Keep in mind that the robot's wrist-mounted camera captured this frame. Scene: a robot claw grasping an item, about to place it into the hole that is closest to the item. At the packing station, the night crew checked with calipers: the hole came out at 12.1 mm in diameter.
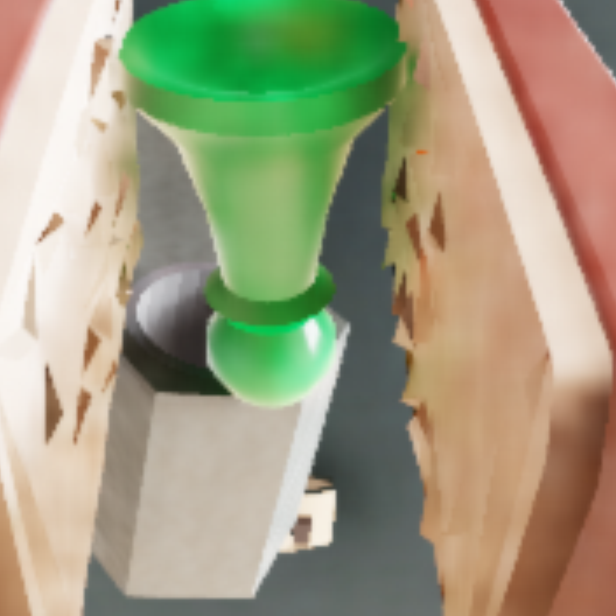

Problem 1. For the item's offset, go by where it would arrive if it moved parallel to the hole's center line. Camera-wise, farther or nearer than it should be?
Nearer
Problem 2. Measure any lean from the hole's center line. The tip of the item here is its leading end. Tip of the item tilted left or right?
Right
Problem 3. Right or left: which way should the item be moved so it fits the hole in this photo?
left
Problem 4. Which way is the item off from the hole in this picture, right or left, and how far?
Right, 4.9 mm
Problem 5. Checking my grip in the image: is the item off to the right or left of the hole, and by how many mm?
Right, 4.9 mm
